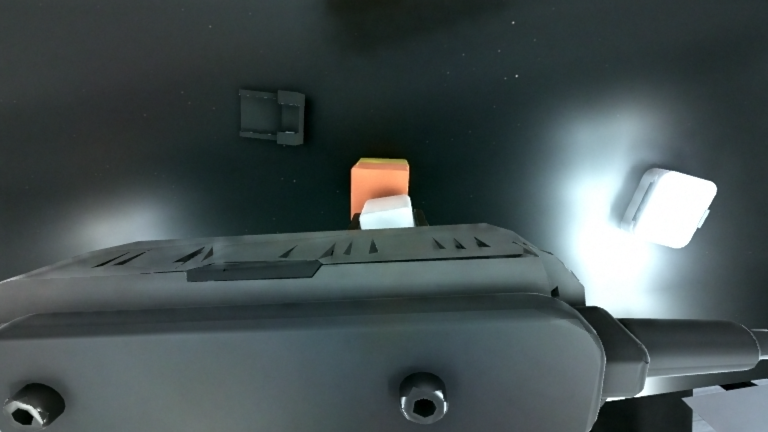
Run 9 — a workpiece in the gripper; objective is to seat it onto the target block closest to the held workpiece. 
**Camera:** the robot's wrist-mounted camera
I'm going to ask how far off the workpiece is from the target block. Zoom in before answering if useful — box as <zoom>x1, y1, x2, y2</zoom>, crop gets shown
<zoom>310, 130, 480, 300</zoom>
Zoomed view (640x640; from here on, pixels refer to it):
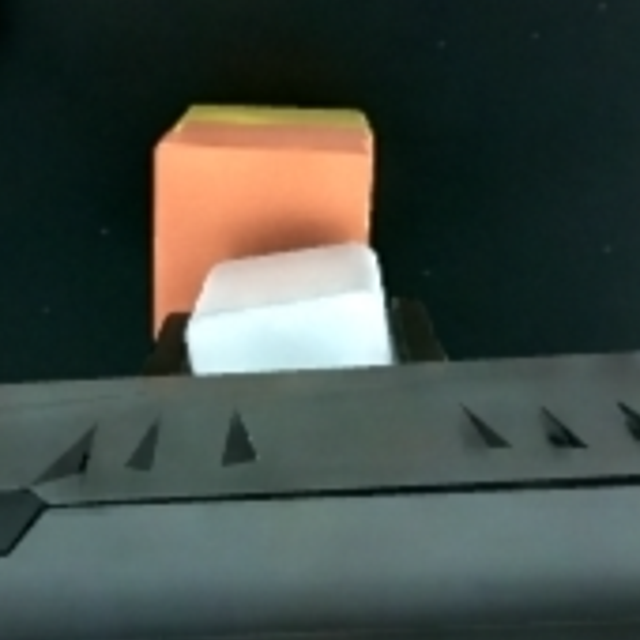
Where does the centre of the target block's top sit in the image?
[259, 258]
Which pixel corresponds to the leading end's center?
[304, 349]
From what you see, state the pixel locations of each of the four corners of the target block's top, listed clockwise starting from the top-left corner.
[153, 142], [373, 150], [360, 370], [152, 362]
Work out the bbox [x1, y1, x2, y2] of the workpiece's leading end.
[204, 237, 401, 456]
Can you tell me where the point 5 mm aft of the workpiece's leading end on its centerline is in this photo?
[303, 359]
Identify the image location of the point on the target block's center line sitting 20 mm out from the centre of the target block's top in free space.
[255, 290]
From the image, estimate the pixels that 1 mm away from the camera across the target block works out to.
6.2
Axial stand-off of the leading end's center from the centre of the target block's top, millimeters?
Can't tell exactly when looking along the axis: roughly 0 to 9 mm. A look from the side would help.
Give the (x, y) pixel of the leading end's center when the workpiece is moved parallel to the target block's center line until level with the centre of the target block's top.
[304, 344]
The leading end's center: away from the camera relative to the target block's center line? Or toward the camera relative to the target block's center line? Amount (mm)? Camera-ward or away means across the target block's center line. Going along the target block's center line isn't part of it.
13.6 mm away
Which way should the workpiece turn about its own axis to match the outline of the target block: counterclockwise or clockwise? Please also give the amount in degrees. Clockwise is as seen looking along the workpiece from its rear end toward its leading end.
11.2° clockwise
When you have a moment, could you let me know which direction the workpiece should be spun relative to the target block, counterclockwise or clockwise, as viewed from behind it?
Clockwise
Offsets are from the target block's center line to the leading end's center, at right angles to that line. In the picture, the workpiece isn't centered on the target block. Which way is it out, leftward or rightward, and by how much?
Rightward, 7.8 mm
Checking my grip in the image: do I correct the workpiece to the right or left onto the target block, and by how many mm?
Left, 7.8 mm
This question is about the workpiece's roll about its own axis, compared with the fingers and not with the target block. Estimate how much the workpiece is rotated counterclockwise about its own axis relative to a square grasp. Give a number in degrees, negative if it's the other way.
5.1
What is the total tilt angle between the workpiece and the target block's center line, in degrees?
1.3
